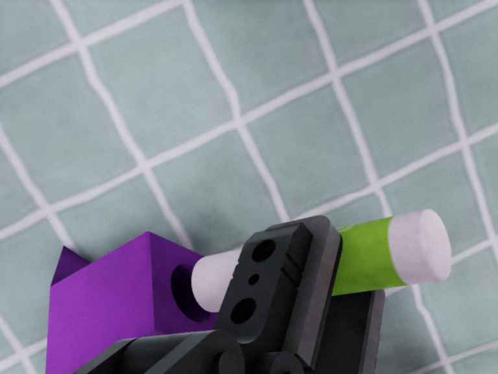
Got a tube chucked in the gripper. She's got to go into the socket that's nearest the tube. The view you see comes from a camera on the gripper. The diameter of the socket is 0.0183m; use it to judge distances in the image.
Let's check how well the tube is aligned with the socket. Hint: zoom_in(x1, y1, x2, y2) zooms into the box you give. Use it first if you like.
zoom_in(150, 94, 430, 374)
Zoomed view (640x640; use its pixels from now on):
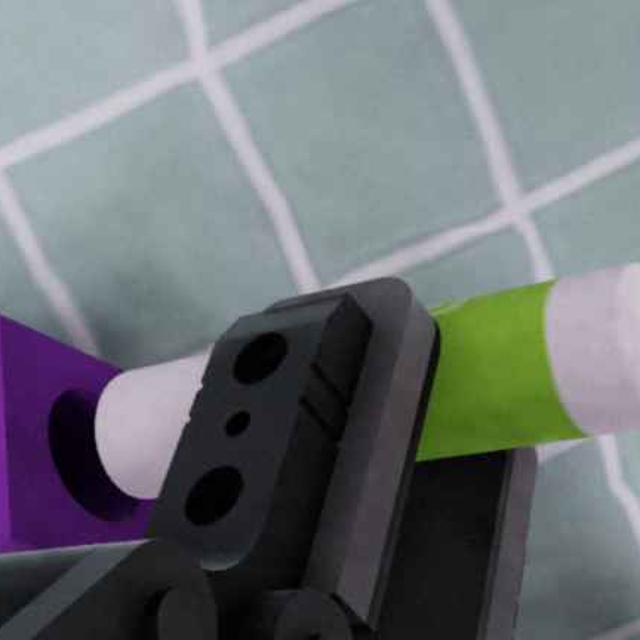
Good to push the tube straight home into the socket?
Not yet. Tilt the tube's back end 12 degrees up in the image and 8 degrees farther from the camera, pivoting on its leading end. Then push it straight in.
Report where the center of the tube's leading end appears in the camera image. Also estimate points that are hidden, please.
(135, 435)
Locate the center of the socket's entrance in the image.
(97, 454)
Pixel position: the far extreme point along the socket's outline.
(133, 436)
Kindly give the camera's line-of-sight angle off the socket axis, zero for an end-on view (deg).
54
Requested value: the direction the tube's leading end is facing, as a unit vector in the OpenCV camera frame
[-0.78, 0.23, 0.58]
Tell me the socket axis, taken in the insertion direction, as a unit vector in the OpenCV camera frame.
[-0.78, 0.44, 0.44]
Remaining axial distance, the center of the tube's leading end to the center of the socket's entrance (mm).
6.7 mm
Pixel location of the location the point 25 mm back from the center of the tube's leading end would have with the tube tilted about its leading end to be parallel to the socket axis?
(291, 358)
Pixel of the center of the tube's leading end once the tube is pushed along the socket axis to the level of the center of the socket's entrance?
(97, 453)
